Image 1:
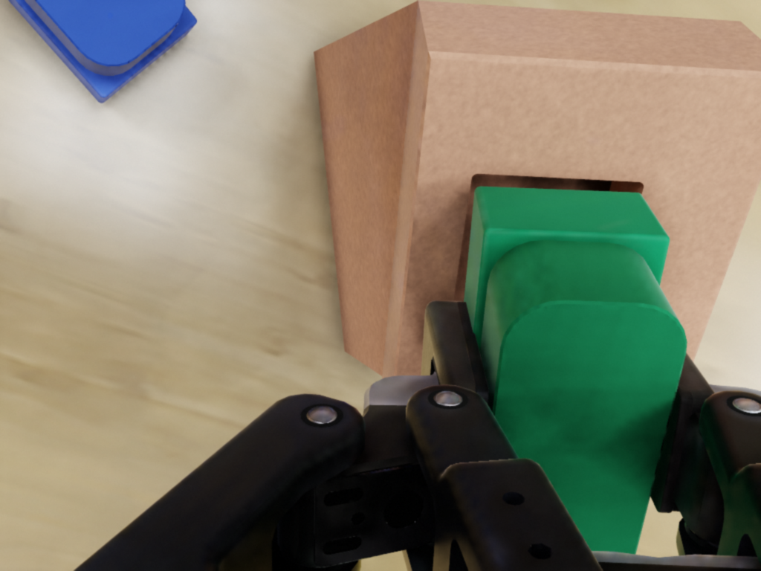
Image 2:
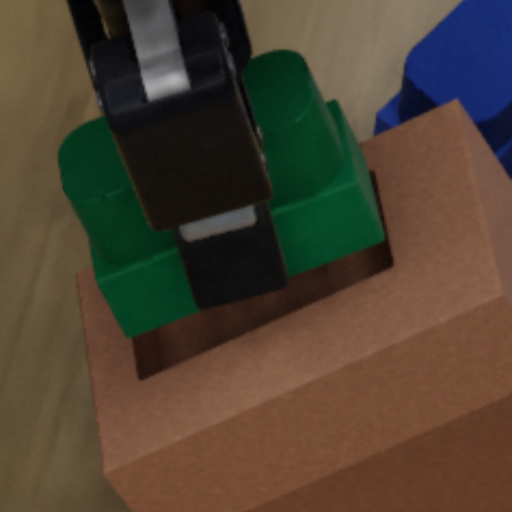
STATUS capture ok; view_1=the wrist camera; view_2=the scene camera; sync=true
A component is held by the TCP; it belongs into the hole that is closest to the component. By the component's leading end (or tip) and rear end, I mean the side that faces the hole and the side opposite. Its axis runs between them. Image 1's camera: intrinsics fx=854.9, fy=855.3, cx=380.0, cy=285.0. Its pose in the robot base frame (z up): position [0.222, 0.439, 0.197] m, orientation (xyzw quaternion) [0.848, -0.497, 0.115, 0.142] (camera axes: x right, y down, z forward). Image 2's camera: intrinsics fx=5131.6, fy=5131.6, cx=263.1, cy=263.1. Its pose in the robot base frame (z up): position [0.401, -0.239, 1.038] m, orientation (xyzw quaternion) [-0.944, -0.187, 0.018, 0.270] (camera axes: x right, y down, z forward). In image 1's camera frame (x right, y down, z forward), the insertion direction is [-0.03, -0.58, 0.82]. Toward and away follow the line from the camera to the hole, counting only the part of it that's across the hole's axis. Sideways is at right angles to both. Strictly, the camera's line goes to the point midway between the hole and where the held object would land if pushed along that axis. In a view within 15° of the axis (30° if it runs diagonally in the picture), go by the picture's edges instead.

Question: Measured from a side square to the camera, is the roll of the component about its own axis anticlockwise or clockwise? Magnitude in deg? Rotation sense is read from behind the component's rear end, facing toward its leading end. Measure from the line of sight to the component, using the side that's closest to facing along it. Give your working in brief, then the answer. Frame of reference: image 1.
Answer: Across its leading end, its midline runs from [460, 330] to [614, 336]
Square to the camera, that would run from [463, 352] to [614, 313]
So it's rolled about 20° clockwise
=> 20° clockwise
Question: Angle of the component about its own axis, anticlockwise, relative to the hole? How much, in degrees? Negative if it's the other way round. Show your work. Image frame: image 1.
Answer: Across its leading end, its midline runs from [460, 330] to [614, 336]
Matched to the hole, that would run from [461, 328] to [613, 338]
So it's rolled about 2° anticlockwise
=> 2
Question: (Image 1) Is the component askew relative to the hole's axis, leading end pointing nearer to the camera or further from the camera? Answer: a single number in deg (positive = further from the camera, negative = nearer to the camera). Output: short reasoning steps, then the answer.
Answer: If it were straight, the component would be seen about 40° from end-on
It's seen about 33° from end-on
Its rear end leans 40 - 33 = 7° nearer to the camera, so its leading end points further from the camera
=> 7
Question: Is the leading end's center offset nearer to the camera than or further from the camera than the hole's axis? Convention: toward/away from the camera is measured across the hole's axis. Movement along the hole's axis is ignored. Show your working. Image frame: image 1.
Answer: Image 1: leading end at [537, 333], hole at [529, 314]
Image 2: leading end at [246, 247], hole at [256, 274]
Let g be the gap along the axis, d the offset away from image 1's camera, and s the offset to the right in image 1
s ≈ 0.5 mm
In image 1 it looks 4.1 mm out along the axis: 0.63 g + 0.78 d = 4.1
In image 2 it looks 6.4 mm out along the axis: 0.76 g - 0.05 d - 0.64 s = 6.4
Solving: g = 8.7 mm, d = -1.8 mm
=> Nearer
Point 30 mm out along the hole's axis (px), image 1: [557, 413]
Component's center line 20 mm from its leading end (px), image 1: [553, 392]
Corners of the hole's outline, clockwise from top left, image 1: [472, 173], [645, 182], [576, 427], [435, 422]
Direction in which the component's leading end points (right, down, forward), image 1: [0.01, -0.48, 0.88]
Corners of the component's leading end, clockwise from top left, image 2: [110, 253], [365, 155], [385, 241], [126, 340]
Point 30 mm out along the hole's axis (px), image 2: [197, 191]
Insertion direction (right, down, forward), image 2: [0.44, 0.62, 0.65]
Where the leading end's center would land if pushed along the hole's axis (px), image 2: [263, 271]
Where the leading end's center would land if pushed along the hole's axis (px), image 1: [530, 307]
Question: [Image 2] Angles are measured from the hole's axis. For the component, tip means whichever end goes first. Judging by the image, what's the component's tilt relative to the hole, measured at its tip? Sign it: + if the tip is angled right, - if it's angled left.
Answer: -7°
